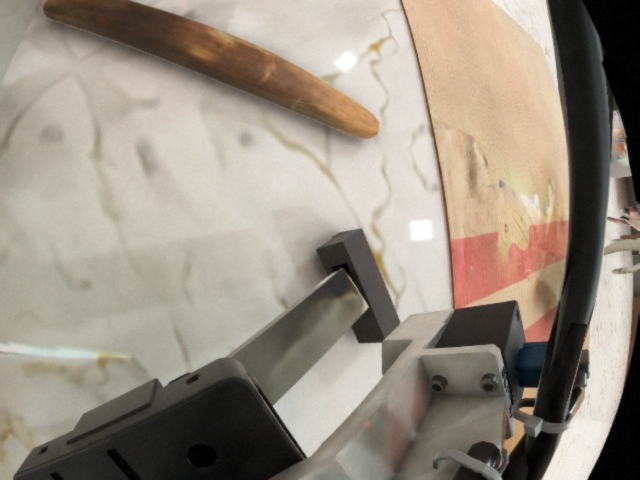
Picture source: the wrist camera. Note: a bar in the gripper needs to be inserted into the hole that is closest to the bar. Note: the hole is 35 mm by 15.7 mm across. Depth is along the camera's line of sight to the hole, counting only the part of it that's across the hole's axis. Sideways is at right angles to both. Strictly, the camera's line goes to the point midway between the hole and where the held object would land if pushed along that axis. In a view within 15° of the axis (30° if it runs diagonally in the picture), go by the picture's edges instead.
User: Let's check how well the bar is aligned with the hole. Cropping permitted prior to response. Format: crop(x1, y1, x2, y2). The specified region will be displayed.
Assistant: crop(150, 210, 390, 450)
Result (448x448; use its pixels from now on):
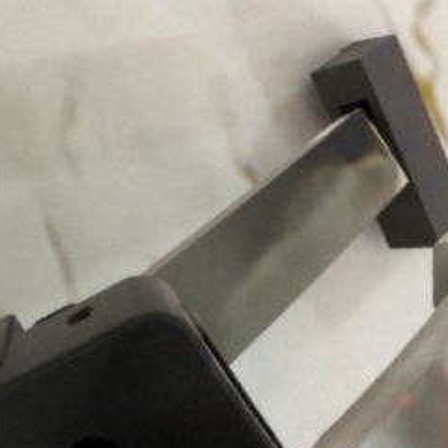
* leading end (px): [373, 149]
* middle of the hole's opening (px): [368, 139]
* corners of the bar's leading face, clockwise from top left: [337, 119], [362, 106], [409, 180], [383, 190]
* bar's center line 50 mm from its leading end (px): [295, 221]
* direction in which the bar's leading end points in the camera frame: [0.58, -0.37, 0.72]
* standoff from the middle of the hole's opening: 14.0 mm
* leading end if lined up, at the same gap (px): [350, 156]
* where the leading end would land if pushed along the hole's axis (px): [390, 133]
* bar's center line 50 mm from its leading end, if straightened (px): [296, 220]
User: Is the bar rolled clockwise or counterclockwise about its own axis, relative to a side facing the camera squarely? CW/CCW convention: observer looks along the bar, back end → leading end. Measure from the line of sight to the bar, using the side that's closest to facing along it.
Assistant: clockwise
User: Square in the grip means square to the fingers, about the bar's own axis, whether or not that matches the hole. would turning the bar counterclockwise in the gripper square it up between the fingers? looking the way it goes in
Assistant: no
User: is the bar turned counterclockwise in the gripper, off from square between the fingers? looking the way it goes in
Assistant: yes
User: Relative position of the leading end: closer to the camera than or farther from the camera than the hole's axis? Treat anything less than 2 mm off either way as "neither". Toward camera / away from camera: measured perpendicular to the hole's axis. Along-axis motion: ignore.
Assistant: closer
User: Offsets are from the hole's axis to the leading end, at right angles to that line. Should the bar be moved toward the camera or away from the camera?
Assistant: away from the camera
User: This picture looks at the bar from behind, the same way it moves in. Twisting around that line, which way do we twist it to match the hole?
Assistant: Clockwise.
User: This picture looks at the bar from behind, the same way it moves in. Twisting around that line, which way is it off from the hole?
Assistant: Counterclockwise.
